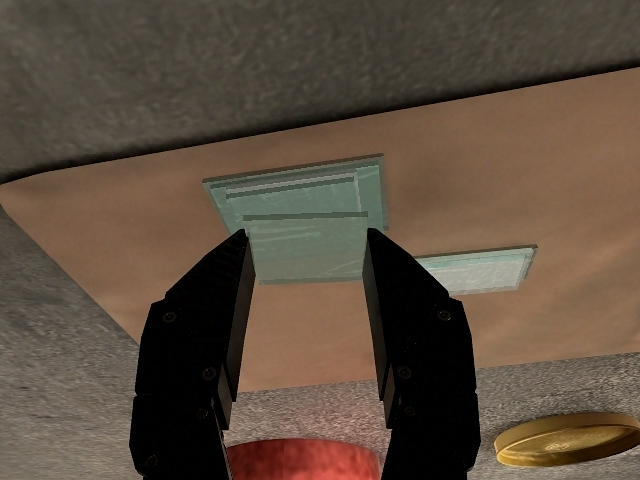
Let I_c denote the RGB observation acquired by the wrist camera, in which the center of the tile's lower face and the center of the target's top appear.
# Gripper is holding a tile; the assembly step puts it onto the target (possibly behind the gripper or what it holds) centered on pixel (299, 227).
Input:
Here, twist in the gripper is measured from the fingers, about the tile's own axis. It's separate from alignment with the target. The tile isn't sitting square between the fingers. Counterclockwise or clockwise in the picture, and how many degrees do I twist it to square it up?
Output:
Clockwise, 2°

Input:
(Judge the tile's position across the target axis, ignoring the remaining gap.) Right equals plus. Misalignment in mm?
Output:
4.0 mm

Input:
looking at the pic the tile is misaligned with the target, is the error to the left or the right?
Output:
to the right

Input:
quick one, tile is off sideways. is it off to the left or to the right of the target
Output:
to the right

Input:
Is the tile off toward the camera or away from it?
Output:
away

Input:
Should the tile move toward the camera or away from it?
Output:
toward

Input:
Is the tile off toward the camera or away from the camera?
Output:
away from the camera

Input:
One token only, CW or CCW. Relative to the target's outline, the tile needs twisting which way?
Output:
CCW

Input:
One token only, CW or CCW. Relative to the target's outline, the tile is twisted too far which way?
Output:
CW

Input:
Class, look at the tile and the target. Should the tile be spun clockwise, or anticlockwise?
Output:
anticlockwise
